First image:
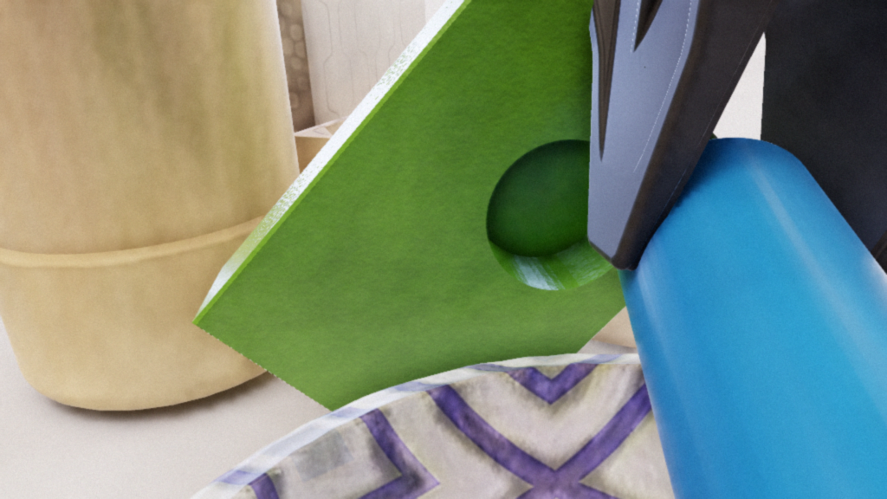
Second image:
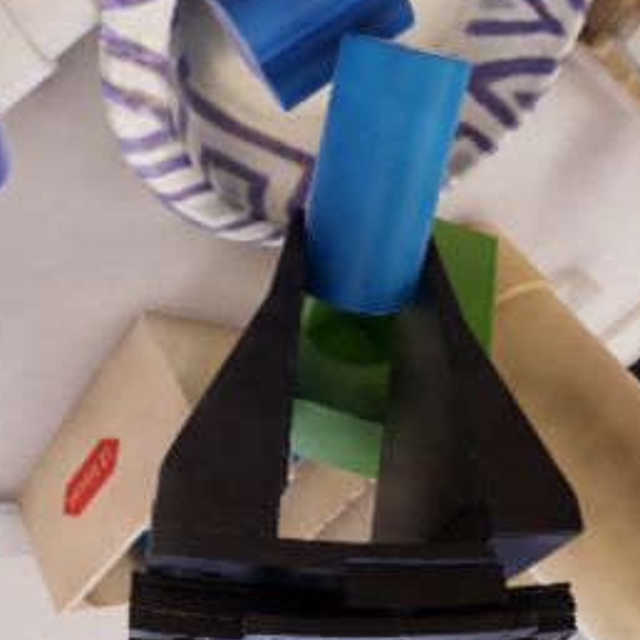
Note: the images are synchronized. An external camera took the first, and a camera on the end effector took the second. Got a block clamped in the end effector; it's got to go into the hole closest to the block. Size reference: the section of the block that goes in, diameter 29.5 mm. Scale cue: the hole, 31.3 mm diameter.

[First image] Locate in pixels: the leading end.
x=707, y=221
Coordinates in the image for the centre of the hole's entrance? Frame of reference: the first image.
x=564, y=218
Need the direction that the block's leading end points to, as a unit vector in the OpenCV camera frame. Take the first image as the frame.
[0.05, -0.64, 0.76]
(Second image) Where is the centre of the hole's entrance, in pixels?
x=355, y=323
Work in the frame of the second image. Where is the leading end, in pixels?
x=353, y=286
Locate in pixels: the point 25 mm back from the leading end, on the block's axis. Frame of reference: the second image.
x=375, y=189
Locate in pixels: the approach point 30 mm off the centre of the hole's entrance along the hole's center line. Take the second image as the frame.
x=381, y=248
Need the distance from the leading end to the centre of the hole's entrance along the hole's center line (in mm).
28.2
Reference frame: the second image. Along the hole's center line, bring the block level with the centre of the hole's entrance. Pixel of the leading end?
x=329, y=357
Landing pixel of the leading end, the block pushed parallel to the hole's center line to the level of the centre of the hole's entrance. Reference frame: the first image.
x=632, y=173
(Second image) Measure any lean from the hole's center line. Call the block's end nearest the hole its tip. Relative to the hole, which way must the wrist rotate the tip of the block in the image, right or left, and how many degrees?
Left, 5 degrees
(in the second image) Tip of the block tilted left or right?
Right
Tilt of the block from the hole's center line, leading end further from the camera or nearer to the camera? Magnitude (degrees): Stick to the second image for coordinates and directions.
20 deg nearer
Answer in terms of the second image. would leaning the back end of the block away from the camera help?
no
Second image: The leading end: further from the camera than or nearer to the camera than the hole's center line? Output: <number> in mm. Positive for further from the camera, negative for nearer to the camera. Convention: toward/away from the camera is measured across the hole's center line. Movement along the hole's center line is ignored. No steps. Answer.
-15.2
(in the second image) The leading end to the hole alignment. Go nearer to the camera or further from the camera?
Further
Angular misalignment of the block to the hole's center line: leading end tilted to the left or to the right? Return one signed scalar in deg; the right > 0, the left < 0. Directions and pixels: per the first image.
+9
